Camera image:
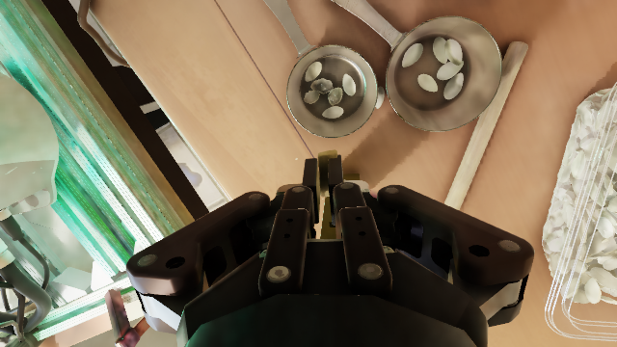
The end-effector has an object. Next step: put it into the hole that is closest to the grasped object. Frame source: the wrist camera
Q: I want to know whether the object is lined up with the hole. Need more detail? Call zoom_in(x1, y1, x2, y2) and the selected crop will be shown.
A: zoom_in(280, 110, 410, 240)
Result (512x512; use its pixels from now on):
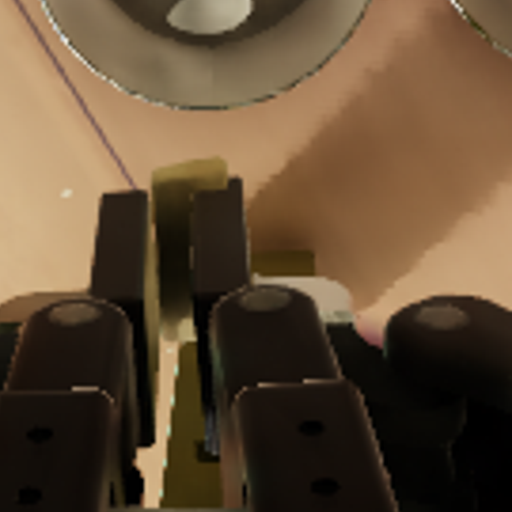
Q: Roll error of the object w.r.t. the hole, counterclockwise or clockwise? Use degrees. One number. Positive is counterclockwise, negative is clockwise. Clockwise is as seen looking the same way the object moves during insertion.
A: 2
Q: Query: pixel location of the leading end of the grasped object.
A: [194, 339]
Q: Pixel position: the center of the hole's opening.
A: [234, 451]
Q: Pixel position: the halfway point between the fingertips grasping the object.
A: [176, 257]
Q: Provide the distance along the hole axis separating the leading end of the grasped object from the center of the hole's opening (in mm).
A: 18.6 mm
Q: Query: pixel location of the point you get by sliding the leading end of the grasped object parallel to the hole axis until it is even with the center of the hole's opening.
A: [202, 453]
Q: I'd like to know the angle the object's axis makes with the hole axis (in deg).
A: 5 deg
